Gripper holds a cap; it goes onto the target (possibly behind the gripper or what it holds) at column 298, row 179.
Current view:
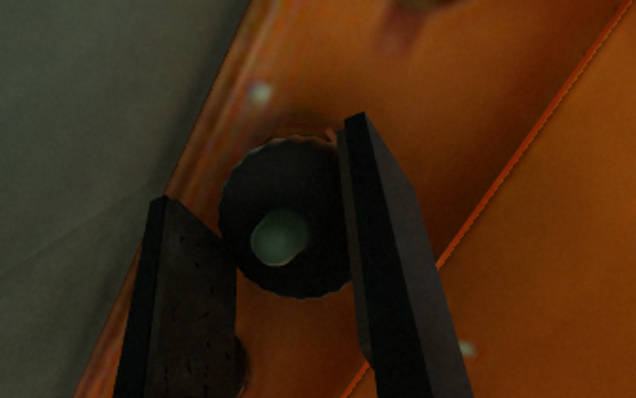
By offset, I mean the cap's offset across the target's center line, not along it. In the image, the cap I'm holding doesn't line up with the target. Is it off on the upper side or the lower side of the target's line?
upper

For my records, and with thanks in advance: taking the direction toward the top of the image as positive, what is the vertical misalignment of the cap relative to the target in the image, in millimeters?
+2.4 mm

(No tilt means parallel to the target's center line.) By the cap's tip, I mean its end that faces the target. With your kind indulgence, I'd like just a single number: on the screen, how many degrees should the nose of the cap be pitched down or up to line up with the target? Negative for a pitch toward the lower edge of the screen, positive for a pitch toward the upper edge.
+3°

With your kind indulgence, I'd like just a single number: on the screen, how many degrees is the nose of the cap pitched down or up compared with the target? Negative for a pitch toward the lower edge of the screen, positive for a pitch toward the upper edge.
-3°

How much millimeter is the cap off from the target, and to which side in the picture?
9.0 mm to the right

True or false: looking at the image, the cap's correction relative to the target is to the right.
False

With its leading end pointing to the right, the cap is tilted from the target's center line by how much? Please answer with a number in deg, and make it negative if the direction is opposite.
2

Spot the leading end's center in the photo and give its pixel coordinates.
(303, 213)

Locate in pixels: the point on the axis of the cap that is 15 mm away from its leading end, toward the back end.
(283, 232)

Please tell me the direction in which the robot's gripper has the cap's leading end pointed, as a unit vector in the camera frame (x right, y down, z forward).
[0.35, -0.25, 0.90]

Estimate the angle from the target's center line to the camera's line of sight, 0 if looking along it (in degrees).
21

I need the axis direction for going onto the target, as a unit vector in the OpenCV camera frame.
[0.31, -0.31, 0.90]

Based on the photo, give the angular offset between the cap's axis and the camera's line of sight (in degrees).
22

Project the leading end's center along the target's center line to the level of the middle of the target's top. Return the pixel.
(330, 173)

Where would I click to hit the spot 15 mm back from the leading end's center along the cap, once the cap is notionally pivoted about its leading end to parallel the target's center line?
(286, 237)
